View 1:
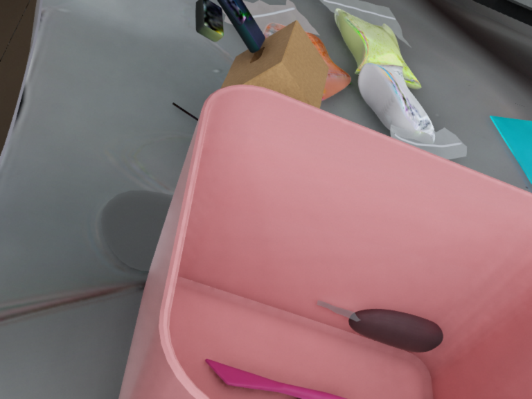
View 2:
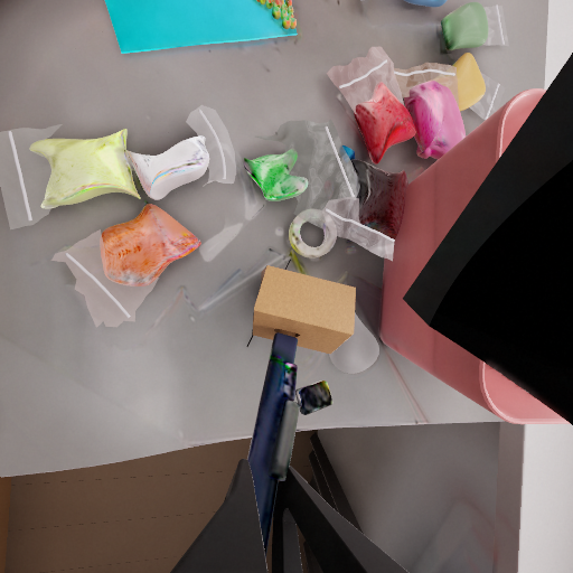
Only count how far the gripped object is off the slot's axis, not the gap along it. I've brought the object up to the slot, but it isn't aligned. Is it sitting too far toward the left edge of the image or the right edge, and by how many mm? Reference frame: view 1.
The right edge, 3.1 mm

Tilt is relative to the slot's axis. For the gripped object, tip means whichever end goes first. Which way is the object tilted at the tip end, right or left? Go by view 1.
Left

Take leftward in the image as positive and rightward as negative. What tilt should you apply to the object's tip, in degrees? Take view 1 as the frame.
-3°
